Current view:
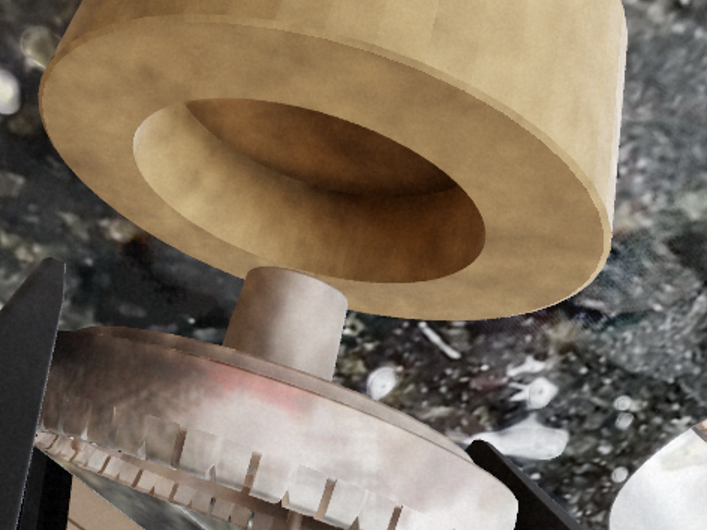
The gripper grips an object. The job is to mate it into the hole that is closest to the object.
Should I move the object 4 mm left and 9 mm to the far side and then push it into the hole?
Yes. It's already straight, so go ahead.
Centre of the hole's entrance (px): (300, 203)
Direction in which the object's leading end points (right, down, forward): [0.30, -0.82, 0.48]
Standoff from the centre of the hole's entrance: 21 mm
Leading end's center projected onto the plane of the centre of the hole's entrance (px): (325, 190)
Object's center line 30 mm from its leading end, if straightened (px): (248, 456)
